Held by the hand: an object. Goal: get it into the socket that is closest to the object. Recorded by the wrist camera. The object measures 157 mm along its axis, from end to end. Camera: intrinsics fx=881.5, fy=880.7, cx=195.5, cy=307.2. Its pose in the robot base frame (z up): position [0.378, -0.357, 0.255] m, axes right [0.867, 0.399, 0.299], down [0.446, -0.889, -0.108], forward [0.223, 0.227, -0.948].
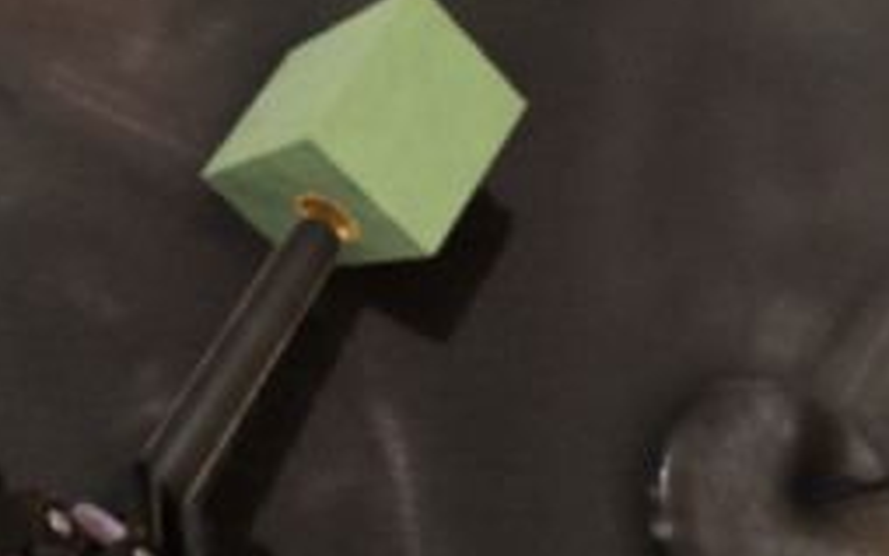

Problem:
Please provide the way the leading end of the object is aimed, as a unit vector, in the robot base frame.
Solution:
[0.20, 0.97, -0.16]
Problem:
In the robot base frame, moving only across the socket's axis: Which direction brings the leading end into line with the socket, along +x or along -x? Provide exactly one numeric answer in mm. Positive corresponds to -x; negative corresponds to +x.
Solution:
1.4
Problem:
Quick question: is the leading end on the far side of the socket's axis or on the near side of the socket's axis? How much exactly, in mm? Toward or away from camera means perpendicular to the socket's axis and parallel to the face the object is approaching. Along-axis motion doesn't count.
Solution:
3.5 mm to the far side
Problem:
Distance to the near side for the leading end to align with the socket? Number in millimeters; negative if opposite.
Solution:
3.5
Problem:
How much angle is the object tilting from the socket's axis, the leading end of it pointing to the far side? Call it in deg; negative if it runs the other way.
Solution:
9.0
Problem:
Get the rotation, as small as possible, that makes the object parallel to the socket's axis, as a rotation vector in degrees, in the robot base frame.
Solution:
[9, -2, 1]
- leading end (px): (320, 232)
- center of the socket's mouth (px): (327, 217)
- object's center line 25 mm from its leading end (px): (276, 302)
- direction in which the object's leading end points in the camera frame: [0.51, -0.75, 0.41]
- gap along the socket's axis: 3.4 mm
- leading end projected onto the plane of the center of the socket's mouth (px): (326, 223)
